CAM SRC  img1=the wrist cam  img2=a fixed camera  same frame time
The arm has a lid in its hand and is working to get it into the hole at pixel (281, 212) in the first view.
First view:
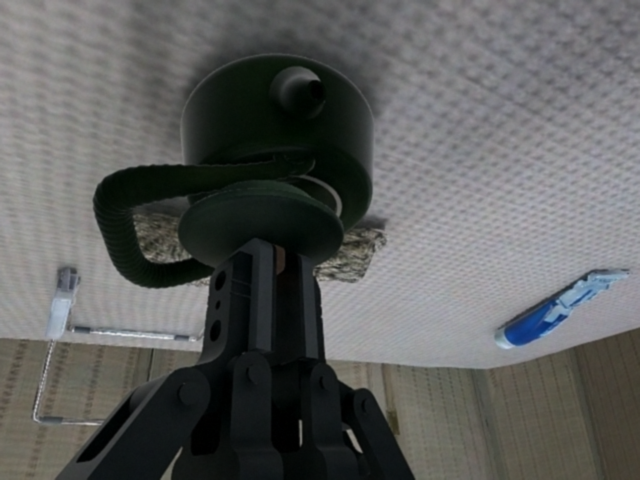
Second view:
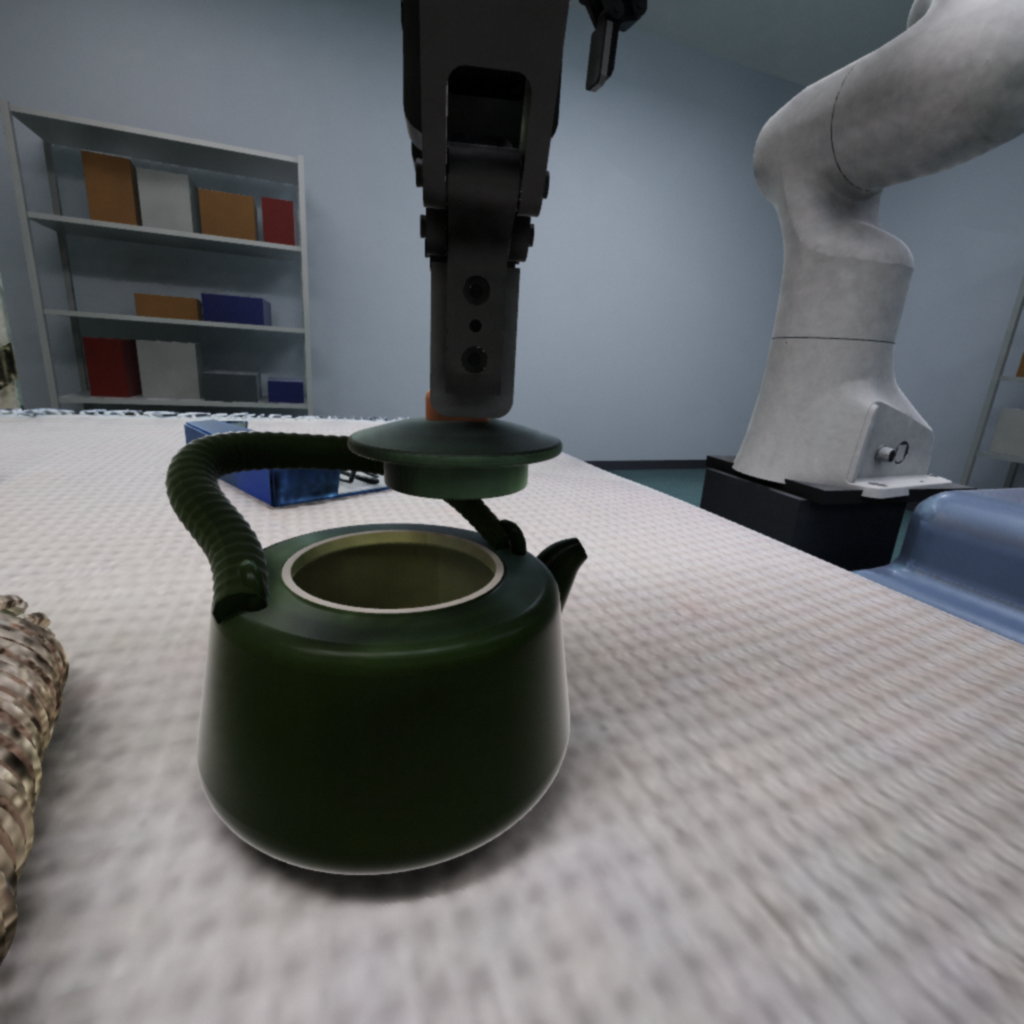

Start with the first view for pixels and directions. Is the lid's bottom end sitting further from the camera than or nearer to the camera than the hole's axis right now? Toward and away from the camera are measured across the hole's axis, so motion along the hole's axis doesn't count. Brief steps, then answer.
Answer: The first view: leading end at (263,212), hole at (281,212)
The second view: leading end at (456,481), hole at (397,563)
Let g be the gap along the axis, d the offset away from the first view's camera, and s the offset to the right in the first view
s ≈ -7.7 mm
In the first view it looks 0.2 mm out along the axis: 0.82 g + 0.57 d + 0.01 s = 0.2
In the second view it looks 17.1 mm across the axis (right is positive): -0.84 d + 0.54 s = 17.1
Solving: g = 17.9 mm, d = -25.3 mm
=> nearer
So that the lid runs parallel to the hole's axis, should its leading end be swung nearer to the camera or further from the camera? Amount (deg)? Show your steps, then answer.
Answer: Leading end at (263,212)
10 mm back along its center line: (263,235)
If it were straight, that would be at (263,234)
The difference has a component of 0.3 px further from the camera
At about 1.37 px/mm, that's 0.3 / 1.37 = 0.2 mm
Its rear end leans asin(0.2 / 10) = 1° that way, so its leading end points nearer to the camera
=> 1° further
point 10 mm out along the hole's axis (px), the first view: (282,230)
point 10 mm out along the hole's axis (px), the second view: (397,527)
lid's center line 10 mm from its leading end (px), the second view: (457,448)
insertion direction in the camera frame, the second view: [-0.07, 0.96, 0.28]
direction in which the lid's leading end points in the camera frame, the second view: [-0.04, 0.96, 0.28]
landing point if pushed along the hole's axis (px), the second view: (454,537)
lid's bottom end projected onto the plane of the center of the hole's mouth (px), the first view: (263,177)
